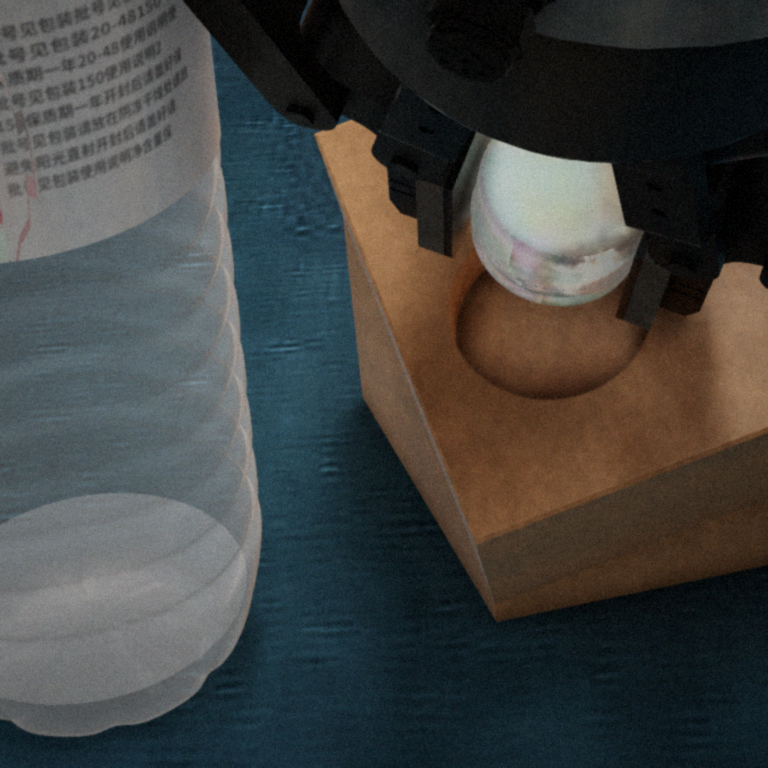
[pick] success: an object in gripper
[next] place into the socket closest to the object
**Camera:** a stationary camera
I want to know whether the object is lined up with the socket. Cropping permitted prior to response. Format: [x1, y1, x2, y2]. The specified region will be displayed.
[298, 40, 768, 510]
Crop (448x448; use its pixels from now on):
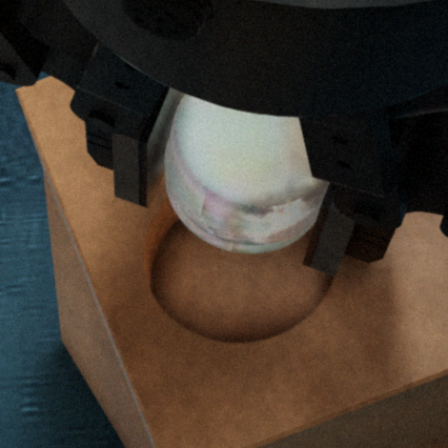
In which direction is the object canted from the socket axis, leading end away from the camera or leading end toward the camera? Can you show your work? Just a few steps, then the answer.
Leading end at (245, 179)
10 mm back along its center line: (251, 154)
If it were straight, that would be at (241, 154)
The difference has a component of 2.1 px toward the camera
At about 4.73 px/mm, that's 2.1 / 4.73 = 0.4 mm
Its tail end leans asin(0.4 / 10) = 2° that way, so its leading end points away from the camera
Answer: away
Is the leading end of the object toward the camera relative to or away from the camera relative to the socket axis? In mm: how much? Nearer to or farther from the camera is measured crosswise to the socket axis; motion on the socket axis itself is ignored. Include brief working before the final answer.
Leading end at (245, 179), socket at (239, 252)
Gap along the axis ≈ 13.8 mm
Pushed straight in, it lands at (251, 212)
Its miss has a component of 37.5 px away from the camera
Scale that way ≈ 4.57 px/mm
Offset = 37.5 / 4.57 = 8.2 mm
Answer: away, 8.2 mm
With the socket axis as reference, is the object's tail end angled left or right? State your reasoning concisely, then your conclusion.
Leading end at (245, 179)
10 mm back along its center line: (251, 154)
If it were straight, that would be at (241, 154)
The difference has a component of 10.1 px right
At about 5.42 px/mm, that's 10.1 / 5.42 = 1.9 mm
Its tail end leans asin(1.9 / 10) = 11° that way, so its leading end points left
Answer: right
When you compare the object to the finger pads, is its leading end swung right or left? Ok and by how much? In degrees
left, 1°
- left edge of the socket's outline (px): (142, 269)
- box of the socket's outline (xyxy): [144, 165, 337, 342]
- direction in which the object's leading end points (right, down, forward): [-0.04, 0.39, 0.92]
